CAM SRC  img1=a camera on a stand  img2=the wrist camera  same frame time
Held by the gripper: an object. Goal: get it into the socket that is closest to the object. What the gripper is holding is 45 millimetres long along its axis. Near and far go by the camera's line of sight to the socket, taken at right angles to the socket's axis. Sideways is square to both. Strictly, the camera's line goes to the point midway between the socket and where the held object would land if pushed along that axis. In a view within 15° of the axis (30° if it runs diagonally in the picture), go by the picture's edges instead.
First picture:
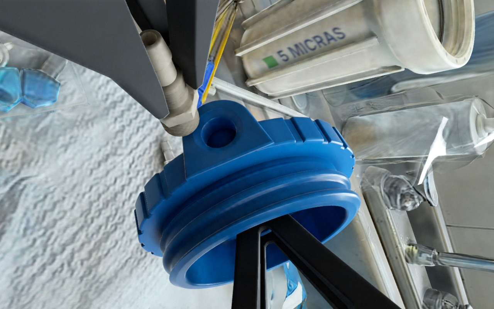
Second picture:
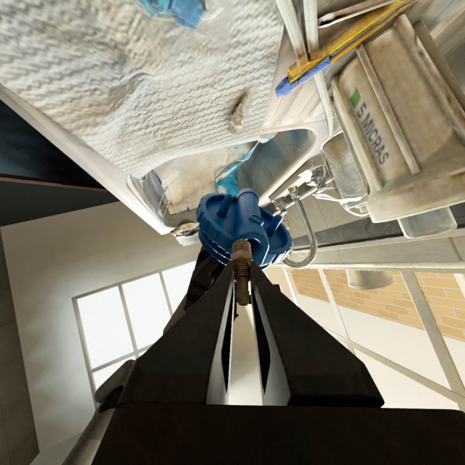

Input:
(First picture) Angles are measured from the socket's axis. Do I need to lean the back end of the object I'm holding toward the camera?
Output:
No.
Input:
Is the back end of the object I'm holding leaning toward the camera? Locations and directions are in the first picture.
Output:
Yes.
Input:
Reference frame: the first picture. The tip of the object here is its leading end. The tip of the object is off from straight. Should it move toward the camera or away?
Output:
toward
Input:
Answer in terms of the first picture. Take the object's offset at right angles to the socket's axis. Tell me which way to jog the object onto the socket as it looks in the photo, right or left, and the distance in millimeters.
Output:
Right, 10.2 millimeters
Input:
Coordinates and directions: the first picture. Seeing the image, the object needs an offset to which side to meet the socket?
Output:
The right
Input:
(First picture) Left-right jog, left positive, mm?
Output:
-10.2 mm
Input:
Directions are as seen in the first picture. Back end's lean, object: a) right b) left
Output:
a
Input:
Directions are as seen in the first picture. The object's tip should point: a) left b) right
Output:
b
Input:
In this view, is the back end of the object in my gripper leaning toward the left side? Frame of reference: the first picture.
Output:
No
